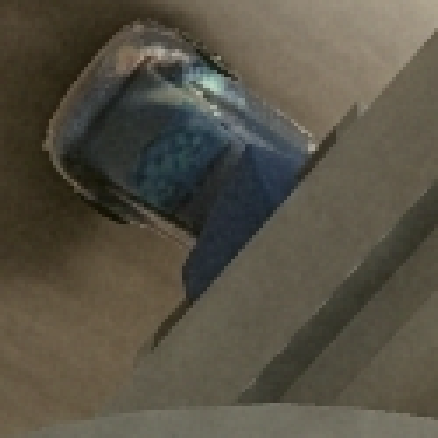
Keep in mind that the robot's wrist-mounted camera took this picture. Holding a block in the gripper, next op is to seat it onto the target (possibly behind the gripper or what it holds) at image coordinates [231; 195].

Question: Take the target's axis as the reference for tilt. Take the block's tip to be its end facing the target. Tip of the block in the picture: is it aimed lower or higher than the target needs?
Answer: higher
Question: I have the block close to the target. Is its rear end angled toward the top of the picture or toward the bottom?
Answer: Bottom
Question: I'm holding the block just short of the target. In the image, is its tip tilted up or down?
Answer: Up
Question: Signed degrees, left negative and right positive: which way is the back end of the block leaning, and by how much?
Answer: -7°
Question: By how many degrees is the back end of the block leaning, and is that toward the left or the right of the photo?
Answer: 7°, toward the left.
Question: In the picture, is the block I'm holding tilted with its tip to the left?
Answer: No
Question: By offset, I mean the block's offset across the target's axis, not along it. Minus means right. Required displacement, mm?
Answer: 5.2 mm
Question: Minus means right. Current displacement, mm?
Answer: -5.2 mm
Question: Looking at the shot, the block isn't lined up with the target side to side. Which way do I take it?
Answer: Left
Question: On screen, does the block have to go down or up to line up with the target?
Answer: Up
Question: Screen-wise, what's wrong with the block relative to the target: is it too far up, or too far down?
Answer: It's too far down on the screen.
